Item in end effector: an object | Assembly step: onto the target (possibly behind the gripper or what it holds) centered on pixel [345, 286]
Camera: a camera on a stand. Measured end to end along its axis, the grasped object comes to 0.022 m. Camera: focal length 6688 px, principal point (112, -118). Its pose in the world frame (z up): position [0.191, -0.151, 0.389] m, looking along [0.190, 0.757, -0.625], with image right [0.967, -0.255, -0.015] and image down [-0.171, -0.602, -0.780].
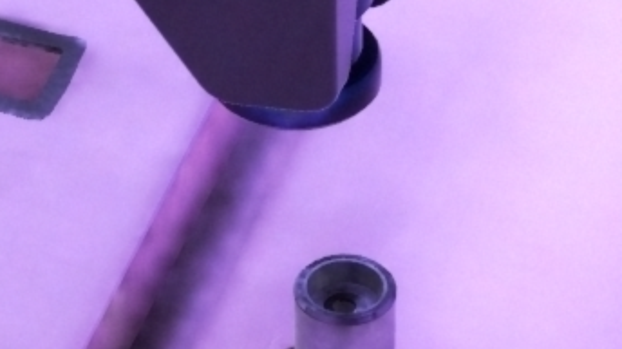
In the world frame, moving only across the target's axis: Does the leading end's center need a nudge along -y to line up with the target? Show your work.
Move right ≈ 4.0 mm, along [0.96, -0.28, 0.00]
Move farther from the camera ≈ -6.4 mm, along [0.28, 0.96, 0.00]
y: 4.0 × -0.28 + -6.4 × 0.96 = -7.3 mm
=> yes
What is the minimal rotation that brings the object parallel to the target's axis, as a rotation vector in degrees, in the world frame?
[5, -1, 0]
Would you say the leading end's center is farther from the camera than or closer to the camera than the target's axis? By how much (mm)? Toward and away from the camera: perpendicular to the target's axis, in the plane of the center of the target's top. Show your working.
Leading end at (296, 84), target at (345, 286)
Gap along the axis ≈ 16.1 mm
Pushed straight on, it lands at (296, 233)
Its miss has a component of 52.1 px farther from the camera
Scale that way ≈ 8.2 px/mm
Offset = 52.1 / 8.2 = 6.4 mm
=> farther, 6.4 mm
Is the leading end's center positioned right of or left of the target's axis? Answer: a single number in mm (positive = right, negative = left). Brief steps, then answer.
Leading end at (296, 84), target at (345, 286)
Gap along the axis ≈ 16.1 mm
Pushed straight on, it lands at (296, 233)
Its miss has a component of 49.2 px left
Scale that way ≈ 12.25 px/mm
Offset = 49.2 / 12.25 = 4.0 mm
=> -4.0
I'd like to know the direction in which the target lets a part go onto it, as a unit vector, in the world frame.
[0.00, 0.00, -1.00]
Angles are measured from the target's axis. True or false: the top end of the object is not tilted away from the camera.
False
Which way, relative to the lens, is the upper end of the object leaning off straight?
Away from the lens
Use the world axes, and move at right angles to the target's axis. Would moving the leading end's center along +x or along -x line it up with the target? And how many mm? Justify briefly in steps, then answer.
Move right ≈ 4.0 mm, along [0.96, -0.28, 0.00]
Move farther from the camera ≈ -6.4 mm, along [0.28, 0.96, 0.00]
x: 4.0 × 0.96 + -6.4 × 0.28 = 2.0 mm
=> +x, 2.0 mm
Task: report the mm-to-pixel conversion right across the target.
12.3
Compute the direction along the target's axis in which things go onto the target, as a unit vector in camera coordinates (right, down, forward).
[0.02, 0.78, 0.63]
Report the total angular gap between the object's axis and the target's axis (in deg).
6°
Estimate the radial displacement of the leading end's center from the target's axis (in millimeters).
7.5 mm
